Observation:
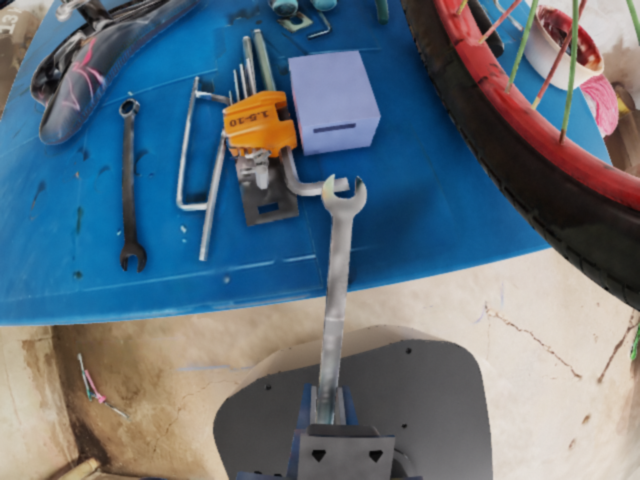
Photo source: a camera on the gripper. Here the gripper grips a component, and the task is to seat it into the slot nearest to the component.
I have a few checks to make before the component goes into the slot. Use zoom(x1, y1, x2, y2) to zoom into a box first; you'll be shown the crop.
zoom(240, 30, 550, 340)
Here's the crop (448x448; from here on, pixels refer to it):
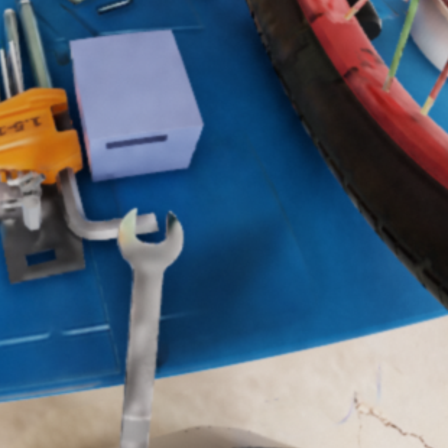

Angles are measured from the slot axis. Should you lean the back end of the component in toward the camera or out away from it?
toward

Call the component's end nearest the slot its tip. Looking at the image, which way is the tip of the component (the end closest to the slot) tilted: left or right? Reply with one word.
right

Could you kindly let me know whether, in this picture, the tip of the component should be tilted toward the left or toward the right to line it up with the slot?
The tip should be tilted toward the left.

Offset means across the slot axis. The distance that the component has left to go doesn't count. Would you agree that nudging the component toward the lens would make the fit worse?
Yes

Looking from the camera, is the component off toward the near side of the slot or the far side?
Near side

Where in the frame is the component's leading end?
[152, 210]

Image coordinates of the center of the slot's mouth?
[136, 141]

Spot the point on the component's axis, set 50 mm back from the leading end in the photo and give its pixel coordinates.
[143, 326]

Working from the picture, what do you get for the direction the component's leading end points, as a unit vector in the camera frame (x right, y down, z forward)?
[0.08, -0.99, 0.08]

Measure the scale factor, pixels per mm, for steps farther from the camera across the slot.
1.0

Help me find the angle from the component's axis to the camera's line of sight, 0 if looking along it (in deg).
73°

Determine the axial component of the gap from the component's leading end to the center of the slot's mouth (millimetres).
36 mm

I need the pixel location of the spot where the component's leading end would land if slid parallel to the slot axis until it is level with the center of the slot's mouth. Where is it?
[135, 139]

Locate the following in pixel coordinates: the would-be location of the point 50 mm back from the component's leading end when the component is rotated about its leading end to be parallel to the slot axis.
[176, 323]
